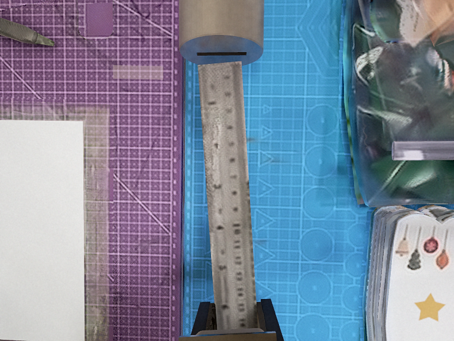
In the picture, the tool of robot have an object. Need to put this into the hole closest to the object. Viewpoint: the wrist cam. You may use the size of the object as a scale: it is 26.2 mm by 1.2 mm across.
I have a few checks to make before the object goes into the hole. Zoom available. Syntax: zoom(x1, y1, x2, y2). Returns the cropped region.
zoom(100, 0, 310, 210)
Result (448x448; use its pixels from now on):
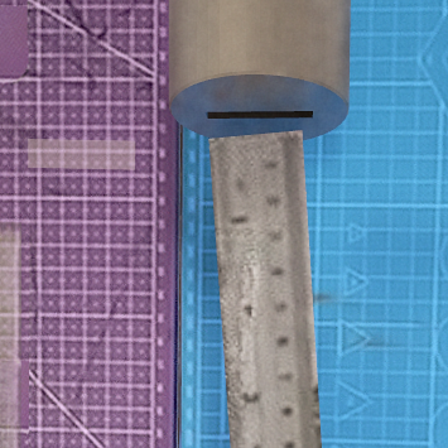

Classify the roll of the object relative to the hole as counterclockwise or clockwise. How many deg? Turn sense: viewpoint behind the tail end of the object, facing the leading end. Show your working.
Across its leading end, its midline runs from (209, 139) to (302, 131)
Matched to the hole, that would run from (208, 139) to (302, 131)
So it's rolled about 1° counterclockwise
Answer: Counterclockwise, 1 degree

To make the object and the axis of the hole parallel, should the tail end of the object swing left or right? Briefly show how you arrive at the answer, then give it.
Leading end at (255, 135)
50 mm back along its center line: (267, 314)
If it were straight, that would be at (253, 314)
The difference has a component of 13.3 px right
At about 3.52 px/mm, that's 13.3 / 3.52 = 3.8 mm
Its tail end leans asin(3.8 / 50) = 4° that way, so its leading end points left
Answer: Left
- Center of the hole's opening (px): (259, 114)
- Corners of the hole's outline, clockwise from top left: (204, 111), (313, 111), (312, 117), (207, 118)
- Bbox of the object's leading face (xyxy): [208, 130, 302, 140]
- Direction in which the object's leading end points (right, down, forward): [-0.07, -1.00, -0.05]
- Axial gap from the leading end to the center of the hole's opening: 5.6 mm
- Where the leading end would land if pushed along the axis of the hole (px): (255, 114)
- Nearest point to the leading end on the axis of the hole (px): (259, 135)
